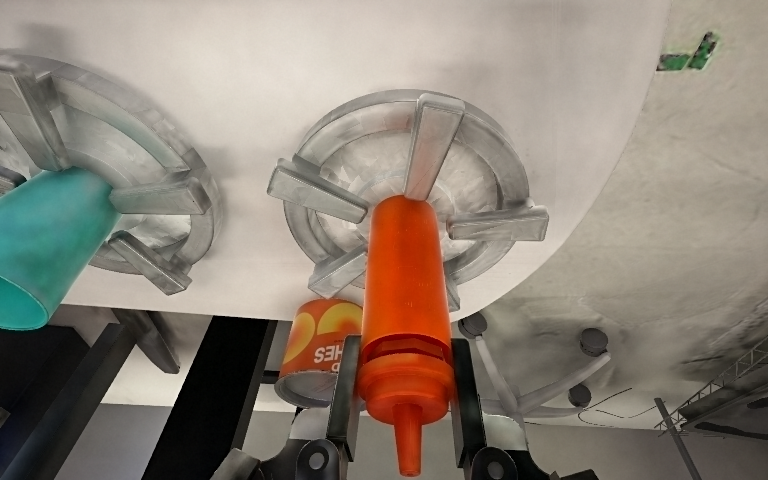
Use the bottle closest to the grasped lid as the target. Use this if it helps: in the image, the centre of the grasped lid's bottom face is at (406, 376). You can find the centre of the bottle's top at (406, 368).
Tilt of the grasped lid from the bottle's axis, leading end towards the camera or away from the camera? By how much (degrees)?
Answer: Towards, 1°
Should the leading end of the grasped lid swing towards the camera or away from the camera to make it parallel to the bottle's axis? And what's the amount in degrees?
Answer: Away, 1°
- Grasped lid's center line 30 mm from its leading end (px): (406, 473)
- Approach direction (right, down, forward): [0.04, -0.69, 0.73]
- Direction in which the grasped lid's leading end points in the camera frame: [0.04, -0.69, 0.72]
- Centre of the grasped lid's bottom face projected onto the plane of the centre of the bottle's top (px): (406, 368)
